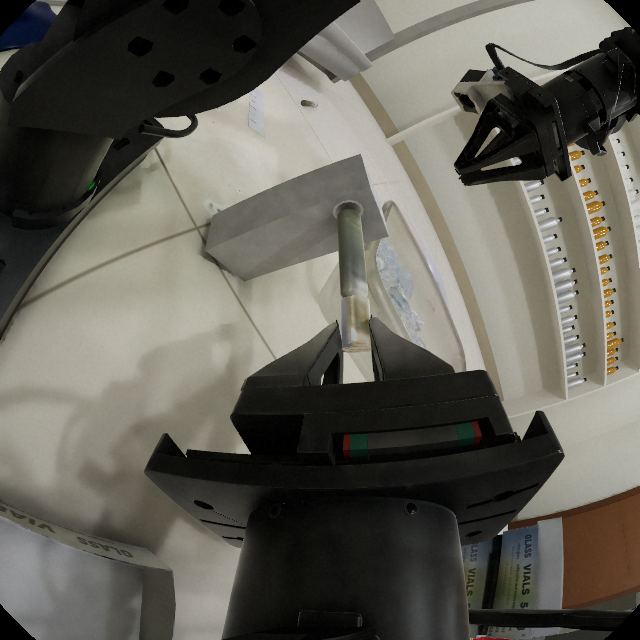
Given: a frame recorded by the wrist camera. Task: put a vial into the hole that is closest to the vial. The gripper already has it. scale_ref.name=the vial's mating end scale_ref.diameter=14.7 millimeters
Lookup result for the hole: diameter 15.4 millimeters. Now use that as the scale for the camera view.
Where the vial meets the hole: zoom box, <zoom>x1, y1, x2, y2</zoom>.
<zoom>300, 180, 420, 300</zoom>
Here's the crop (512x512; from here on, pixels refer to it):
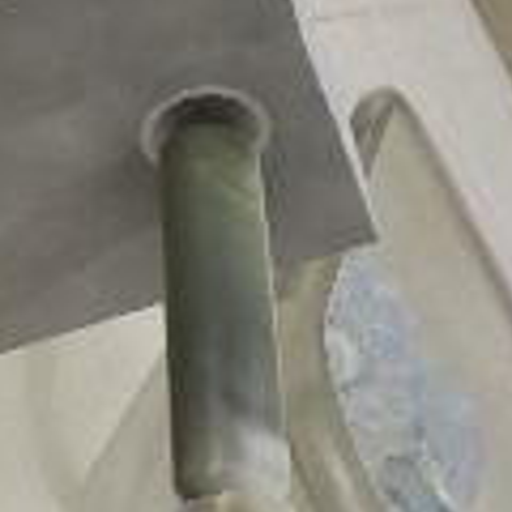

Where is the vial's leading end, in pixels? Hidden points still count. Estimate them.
x=206, y=152

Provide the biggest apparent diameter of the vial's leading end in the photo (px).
102

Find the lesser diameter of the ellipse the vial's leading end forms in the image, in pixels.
62

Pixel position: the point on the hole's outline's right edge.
x=259, y=126

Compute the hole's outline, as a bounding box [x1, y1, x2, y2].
[151, 94, 259, 171]

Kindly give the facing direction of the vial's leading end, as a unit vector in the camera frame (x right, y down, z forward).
[-0.01, -0.95, 0.32]

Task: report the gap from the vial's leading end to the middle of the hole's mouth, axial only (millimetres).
1.3

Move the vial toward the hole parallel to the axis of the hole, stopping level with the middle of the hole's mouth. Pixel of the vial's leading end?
x=205, y=145

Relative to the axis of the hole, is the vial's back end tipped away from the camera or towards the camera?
Away

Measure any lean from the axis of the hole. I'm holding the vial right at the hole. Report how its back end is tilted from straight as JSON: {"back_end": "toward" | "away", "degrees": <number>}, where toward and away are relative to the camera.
{"back_end": "away", "degrees": 6}

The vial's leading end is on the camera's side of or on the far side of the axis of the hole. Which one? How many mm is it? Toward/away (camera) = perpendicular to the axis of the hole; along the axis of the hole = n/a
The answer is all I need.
2.3 mm to the far side

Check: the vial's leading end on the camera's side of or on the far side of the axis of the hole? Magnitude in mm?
2.3 mm to the far side

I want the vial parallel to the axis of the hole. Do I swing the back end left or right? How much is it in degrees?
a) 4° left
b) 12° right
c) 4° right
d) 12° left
c

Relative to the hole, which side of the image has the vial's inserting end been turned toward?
Right
